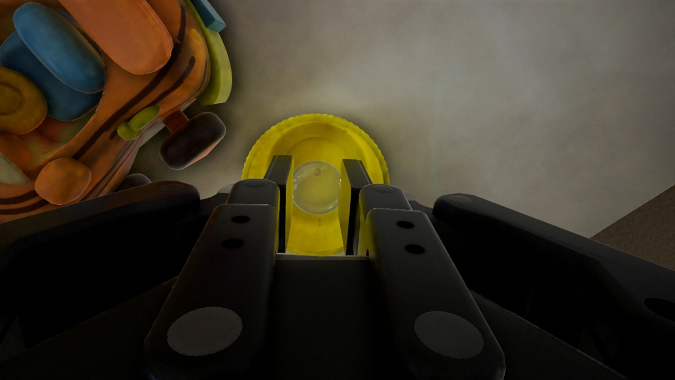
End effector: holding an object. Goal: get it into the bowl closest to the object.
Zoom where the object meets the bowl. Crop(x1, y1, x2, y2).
crop(180, 40, 450, 310)
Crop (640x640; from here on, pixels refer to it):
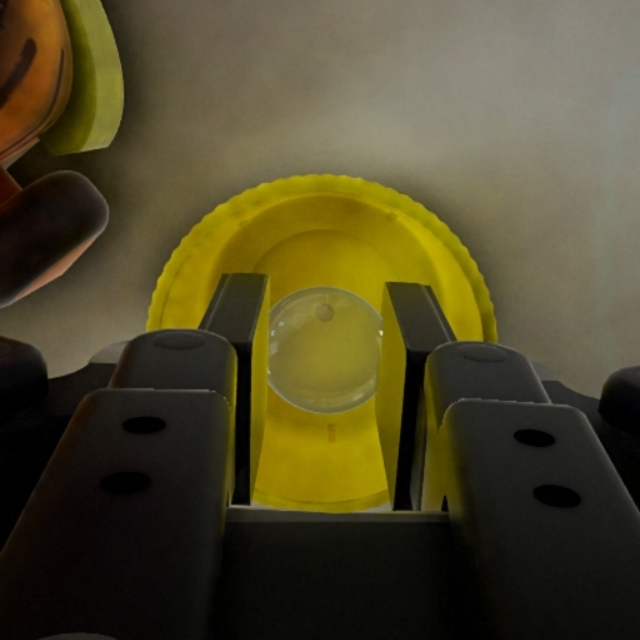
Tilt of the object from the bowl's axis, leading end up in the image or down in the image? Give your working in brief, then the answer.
Leading end at (325, 345)
10 mm back along its center line: (324, 372)
If it were straight, that would be at (324, 362)
The difference has a component of 10.4 px down in the image
At about 6.41 px/mm, that's 10.4 / 6.41 = 1.6 mm
Its back end leans asin(1.6 / 10) = 9° that way, so its leading end points up in the image
=> Up
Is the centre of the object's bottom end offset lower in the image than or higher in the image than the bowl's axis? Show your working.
Leading end at (325, 345), bowl at (323, 355)
Gap along the axis ≈ 4.4 mm
Pushed straight in, it lands at (325, 338)
Its miss has a component of 16.8 px up in the image
Scale that way ≈ 5.83 px/mm
Offset = 16.8 / 5.83 = 2.9 mm
=> Higher
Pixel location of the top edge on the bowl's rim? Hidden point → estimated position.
(320, 189)
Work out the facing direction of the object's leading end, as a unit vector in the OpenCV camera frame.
[-0.05, -0.42, 0.91]
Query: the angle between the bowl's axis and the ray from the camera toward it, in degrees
15°
